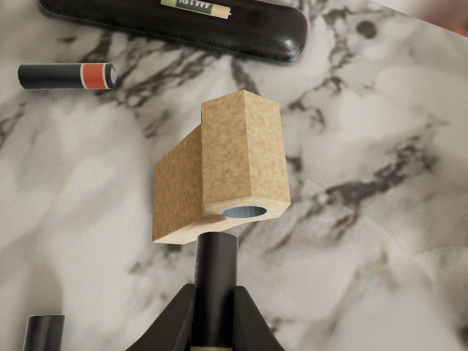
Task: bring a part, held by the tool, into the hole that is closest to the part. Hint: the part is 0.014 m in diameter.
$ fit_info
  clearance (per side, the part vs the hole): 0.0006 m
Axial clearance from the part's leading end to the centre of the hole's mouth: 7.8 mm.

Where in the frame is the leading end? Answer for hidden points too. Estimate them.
(217,237)

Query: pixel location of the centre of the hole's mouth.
(244,212)

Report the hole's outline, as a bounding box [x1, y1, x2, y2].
[222, 206, 267, 218]

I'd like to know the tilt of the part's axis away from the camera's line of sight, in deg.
72.8 degrees

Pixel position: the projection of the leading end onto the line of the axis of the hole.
(246,234)

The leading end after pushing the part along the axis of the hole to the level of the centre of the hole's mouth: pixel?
(216,215)

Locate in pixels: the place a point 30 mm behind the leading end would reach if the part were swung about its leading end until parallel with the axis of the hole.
(221,334)

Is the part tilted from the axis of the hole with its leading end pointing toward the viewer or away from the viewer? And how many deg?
away, 6.1 degrees

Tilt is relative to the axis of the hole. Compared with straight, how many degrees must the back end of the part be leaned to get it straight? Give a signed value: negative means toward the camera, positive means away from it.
+6.1°

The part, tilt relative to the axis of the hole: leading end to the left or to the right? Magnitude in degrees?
right, 4.8 degrees

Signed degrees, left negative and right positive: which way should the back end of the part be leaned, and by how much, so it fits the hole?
+4.8°
